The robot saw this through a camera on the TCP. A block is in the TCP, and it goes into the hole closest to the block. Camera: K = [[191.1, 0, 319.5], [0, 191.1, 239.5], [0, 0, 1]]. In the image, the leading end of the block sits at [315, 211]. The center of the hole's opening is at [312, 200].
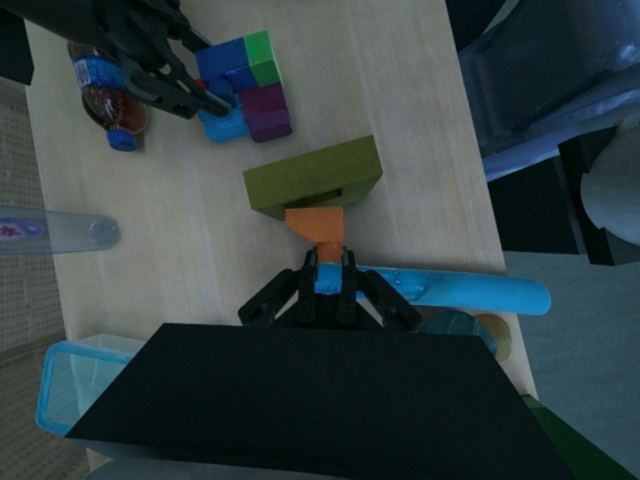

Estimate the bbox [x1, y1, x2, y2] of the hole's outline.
[279, 187, 342, 210]

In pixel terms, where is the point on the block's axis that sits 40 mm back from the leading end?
[316, 246]

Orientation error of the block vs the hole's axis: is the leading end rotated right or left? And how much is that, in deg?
right, 12 deg

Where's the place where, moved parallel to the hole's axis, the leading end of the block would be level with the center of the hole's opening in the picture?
[312, 202]

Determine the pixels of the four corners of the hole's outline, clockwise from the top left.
[279, 204], [342, 187], [341, 196], [288, 210]

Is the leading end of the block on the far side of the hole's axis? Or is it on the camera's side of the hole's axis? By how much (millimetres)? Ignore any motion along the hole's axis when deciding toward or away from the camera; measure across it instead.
Can't tell exactly from this view: probably between 3 mm to the camera's side and 16 mm to the far side. I'd look again from closer, or from another side.

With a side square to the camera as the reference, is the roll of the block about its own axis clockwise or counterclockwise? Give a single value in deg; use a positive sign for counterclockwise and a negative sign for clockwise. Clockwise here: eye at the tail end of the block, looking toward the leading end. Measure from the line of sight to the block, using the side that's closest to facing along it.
6

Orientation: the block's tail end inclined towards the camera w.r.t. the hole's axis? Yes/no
yes

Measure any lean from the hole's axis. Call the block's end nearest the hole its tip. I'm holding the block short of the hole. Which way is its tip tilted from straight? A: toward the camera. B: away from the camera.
B

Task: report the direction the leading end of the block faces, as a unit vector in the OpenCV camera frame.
[-0.03, -0.99, 0.15]

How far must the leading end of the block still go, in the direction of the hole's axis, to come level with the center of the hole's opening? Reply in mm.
11 mm
